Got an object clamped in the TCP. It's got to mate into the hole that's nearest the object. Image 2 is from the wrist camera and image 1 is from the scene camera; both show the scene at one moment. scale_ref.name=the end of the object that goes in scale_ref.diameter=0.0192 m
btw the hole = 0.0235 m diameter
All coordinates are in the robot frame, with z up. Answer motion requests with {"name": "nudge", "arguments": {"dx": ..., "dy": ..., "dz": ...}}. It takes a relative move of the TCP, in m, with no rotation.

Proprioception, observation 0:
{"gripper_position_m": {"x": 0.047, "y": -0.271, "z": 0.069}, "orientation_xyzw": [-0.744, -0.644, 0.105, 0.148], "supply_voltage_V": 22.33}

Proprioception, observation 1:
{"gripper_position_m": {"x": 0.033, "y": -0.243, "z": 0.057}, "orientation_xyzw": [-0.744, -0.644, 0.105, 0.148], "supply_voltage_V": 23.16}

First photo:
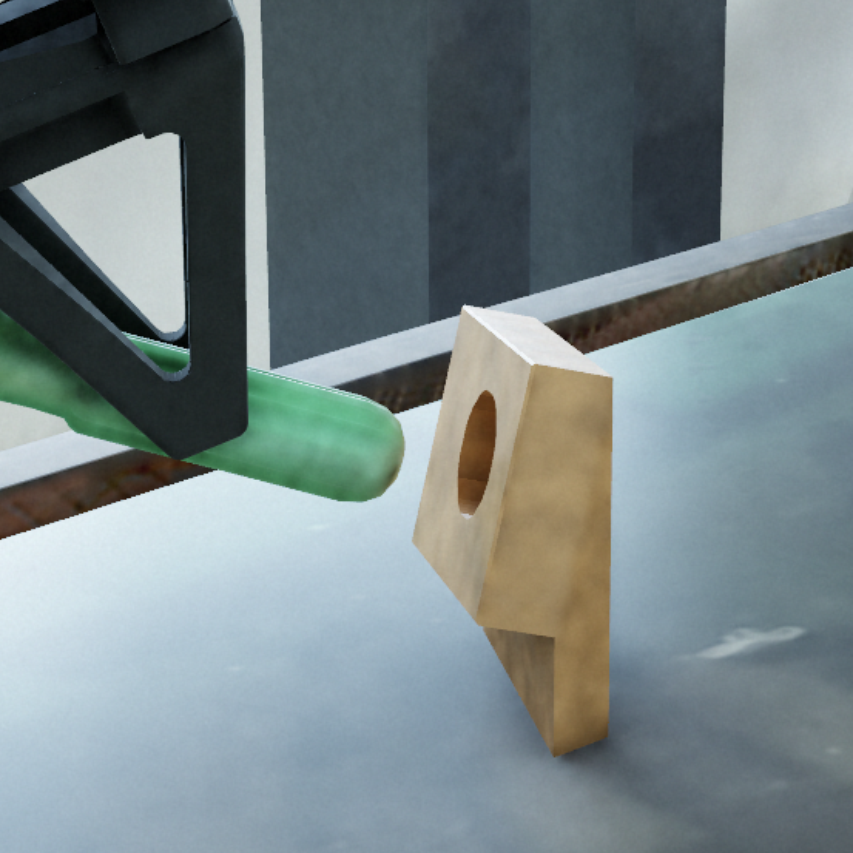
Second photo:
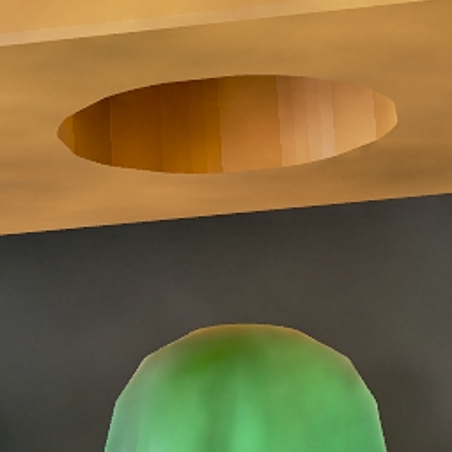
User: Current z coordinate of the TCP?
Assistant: 0.057
